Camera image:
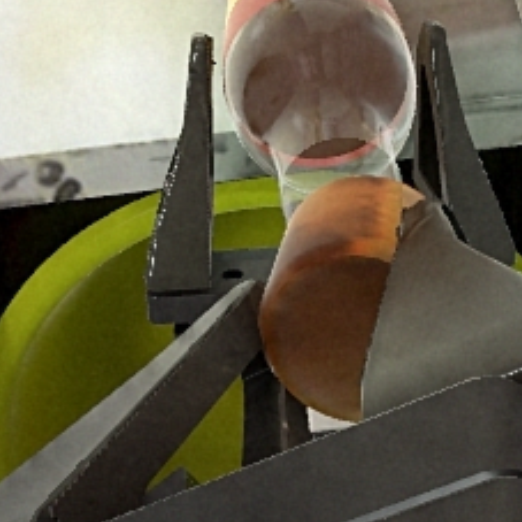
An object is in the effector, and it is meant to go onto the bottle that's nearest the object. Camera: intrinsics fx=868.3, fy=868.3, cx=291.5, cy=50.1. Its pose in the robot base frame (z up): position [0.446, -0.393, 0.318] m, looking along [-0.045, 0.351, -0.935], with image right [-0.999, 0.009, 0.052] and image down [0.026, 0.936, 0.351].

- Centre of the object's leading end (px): (367, 256)
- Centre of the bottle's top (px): (341, 193)
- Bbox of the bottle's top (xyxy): [279, 137, 403, 246]
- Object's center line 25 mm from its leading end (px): (358, 328)
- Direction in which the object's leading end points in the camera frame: [0.14, -0.23, 0.96]
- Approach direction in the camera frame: [-0.05, -0.35, 0.94]
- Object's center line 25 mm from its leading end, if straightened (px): (388, 346)
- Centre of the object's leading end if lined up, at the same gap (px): (354, 256)
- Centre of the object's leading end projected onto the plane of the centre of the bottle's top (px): (353, 193)

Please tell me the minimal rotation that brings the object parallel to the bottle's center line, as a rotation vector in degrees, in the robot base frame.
[-7, -11, 0]

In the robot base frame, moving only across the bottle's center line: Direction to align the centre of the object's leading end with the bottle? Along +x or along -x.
+x

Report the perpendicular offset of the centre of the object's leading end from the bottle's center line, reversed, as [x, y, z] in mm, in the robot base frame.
[2.4, -0.1, 0.0]

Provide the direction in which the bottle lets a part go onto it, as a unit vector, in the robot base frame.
[0.00, 0.00, -1.00]

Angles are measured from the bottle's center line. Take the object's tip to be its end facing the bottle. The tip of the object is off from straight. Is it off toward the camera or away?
away
